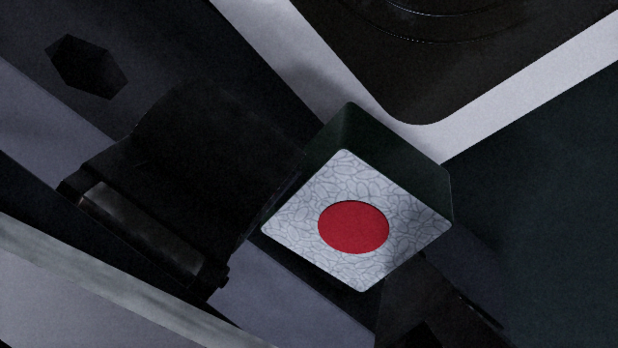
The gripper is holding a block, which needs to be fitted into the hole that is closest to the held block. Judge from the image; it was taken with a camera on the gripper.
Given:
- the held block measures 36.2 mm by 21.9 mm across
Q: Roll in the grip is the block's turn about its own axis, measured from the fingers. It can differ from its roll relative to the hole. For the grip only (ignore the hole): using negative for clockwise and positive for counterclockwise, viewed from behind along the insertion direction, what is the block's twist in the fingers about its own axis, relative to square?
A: 10°
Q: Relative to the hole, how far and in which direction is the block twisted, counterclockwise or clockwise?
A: It's twisted 4° counterclockwise.
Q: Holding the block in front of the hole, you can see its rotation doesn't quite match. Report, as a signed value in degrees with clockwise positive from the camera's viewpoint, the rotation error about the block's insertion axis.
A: -4 degrees
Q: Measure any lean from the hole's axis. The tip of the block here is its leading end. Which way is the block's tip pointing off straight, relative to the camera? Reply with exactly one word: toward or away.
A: away
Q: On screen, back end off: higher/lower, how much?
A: Higher, 2°
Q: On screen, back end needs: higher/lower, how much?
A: Lower, 2°
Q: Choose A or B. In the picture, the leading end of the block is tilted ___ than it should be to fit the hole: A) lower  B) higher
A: A
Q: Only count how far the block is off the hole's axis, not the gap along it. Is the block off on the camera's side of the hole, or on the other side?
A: the camera's side
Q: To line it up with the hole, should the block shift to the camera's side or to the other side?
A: the other side
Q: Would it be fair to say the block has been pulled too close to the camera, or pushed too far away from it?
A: pulled
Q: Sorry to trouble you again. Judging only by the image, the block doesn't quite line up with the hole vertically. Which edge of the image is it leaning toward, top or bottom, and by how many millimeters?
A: Bottom, 5 mm
